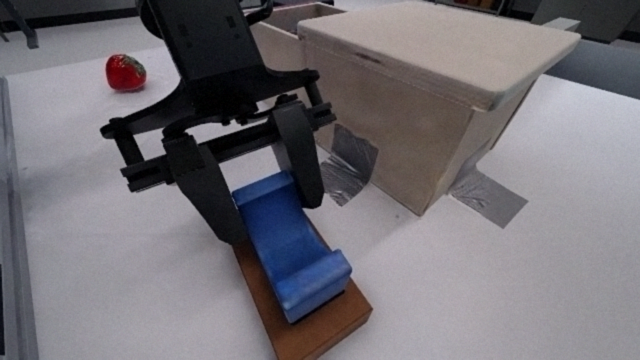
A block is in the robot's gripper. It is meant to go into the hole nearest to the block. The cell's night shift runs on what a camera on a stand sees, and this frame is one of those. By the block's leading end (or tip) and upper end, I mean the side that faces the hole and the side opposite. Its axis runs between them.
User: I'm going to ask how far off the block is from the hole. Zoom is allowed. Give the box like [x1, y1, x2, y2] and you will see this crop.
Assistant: [180, 150, 390, 360]
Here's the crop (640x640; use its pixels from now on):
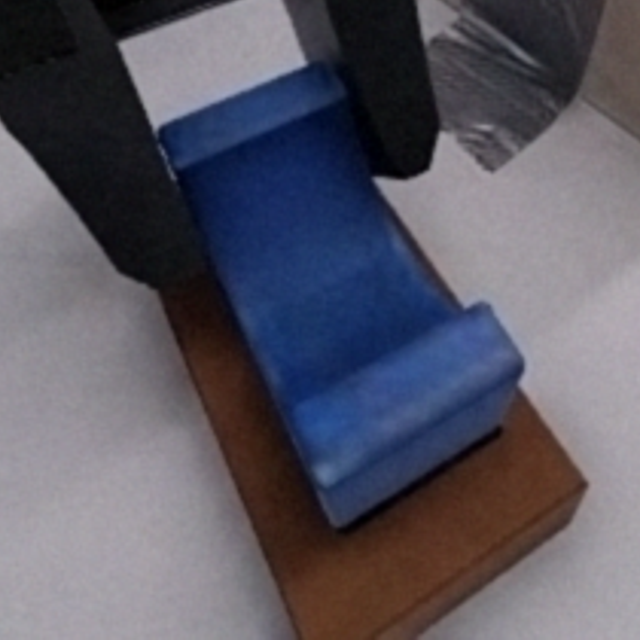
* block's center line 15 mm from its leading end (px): (328, 273)
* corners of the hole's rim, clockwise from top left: (201, 245), (339, 183), (506, 432), (342, 539)
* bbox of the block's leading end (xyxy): [189, 147, 504, 533]
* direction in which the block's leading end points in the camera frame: [-0.04, 0.61, 0.79]
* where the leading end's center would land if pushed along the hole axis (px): (338, 342)
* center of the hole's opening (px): (340, 330)
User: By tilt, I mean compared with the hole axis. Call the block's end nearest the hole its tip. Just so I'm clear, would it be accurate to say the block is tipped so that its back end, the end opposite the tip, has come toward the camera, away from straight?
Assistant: Yes
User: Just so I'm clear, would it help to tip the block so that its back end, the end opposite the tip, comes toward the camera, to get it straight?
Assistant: No
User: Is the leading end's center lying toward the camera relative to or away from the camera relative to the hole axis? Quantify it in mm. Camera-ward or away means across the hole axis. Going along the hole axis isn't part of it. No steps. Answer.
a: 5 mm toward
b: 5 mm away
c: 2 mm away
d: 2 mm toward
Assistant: d
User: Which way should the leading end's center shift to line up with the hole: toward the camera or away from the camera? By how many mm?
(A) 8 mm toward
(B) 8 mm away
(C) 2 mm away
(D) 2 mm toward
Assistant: C
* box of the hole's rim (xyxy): [201, 183, 506, 539]
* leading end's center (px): (334, 310)
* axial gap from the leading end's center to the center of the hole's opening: 12 mm
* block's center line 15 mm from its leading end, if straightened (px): (328, 262)
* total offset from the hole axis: 2 mm
